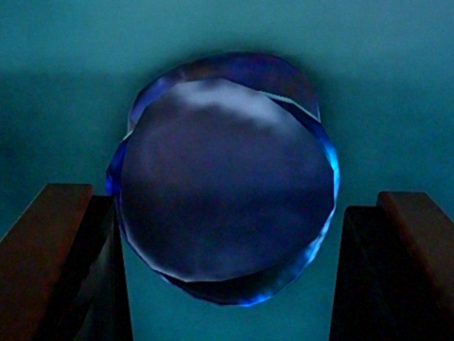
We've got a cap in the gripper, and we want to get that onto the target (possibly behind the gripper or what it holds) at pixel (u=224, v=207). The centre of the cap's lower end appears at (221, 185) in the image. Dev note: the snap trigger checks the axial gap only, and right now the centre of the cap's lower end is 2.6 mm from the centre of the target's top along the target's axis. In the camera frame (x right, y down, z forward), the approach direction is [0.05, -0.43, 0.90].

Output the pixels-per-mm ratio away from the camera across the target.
9.2
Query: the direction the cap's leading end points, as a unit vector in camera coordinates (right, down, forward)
[0.03, -0.43, 0.90]
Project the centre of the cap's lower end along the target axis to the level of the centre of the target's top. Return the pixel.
(221, 175)
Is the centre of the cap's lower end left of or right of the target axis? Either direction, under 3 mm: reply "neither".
neither
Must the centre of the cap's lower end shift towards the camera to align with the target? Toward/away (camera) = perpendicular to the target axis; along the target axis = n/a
No
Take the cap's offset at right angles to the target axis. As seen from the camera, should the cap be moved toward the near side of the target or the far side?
far
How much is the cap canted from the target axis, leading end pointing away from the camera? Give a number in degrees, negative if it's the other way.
0
